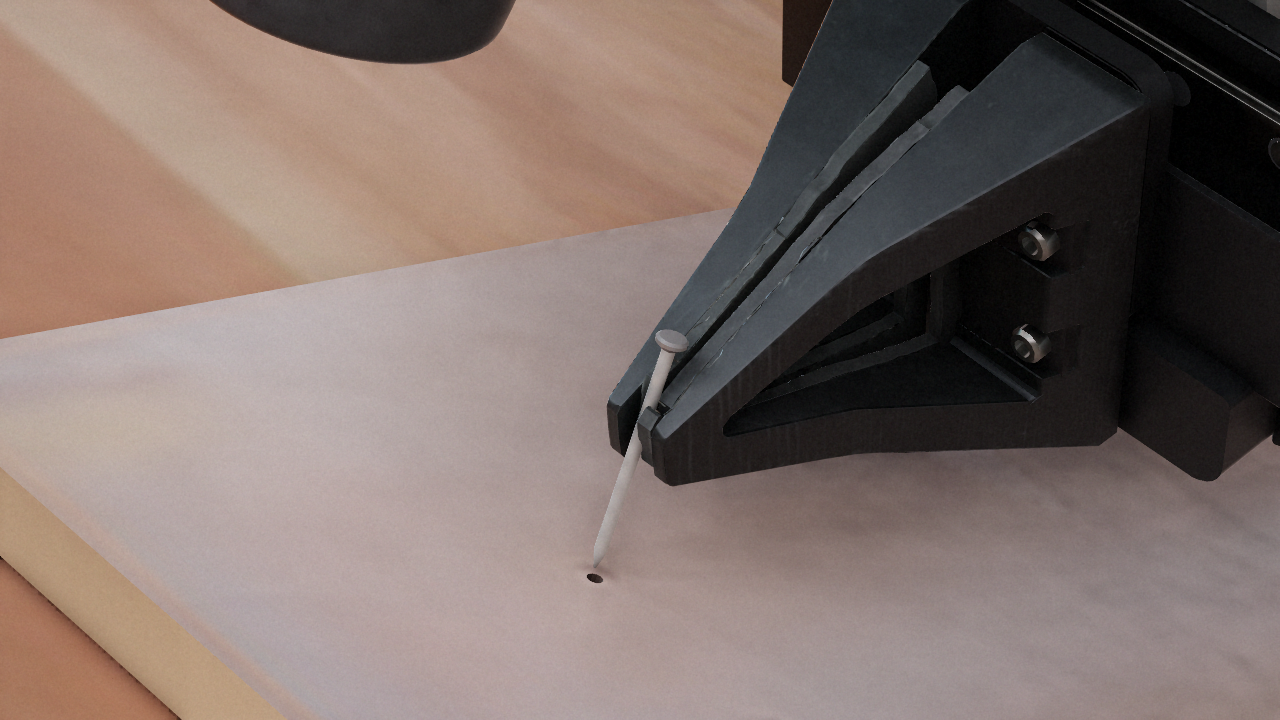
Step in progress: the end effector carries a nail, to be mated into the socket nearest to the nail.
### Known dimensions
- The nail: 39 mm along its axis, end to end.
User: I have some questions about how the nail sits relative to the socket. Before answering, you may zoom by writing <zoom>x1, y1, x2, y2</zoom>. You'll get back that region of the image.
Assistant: <zoom>490, 410, 700, 620</zoom>
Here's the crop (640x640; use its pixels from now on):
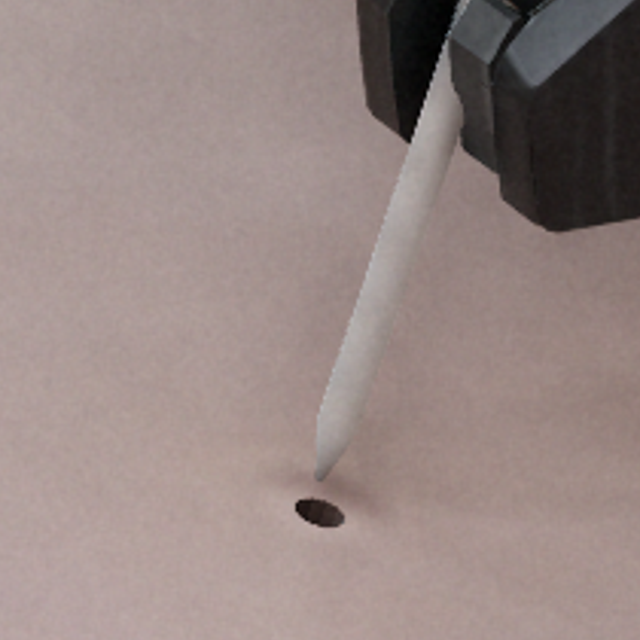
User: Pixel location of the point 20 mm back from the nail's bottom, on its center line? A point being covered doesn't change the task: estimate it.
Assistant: (441, 119)
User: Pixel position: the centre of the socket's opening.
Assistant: (319, 513)
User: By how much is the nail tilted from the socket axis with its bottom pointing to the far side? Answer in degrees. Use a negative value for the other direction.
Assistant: 1
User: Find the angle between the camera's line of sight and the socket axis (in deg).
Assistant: 61°
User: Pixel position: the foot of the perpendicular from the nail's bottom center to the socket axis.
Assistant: (322, 505)
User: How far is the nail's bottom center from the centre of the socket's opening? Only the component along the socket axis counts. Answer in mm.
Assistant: 0 mm
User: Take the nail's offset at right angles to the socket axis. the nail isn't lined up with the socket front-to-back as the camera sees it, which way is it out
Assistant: back, away from the camera
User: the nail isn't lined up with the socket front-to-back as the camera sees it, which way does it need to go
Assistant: forward, toward the camera
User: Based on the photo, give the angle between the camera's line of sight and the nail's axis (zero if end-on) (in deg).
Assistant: 60°
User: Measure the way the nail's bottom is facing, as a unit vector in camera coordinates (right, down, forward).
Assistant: [-0.29, 0.85, 0.45]
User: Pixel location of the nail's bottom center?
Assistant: (319, 479)
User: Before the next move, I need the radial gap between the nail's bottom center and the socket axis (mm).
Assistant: 2 mm
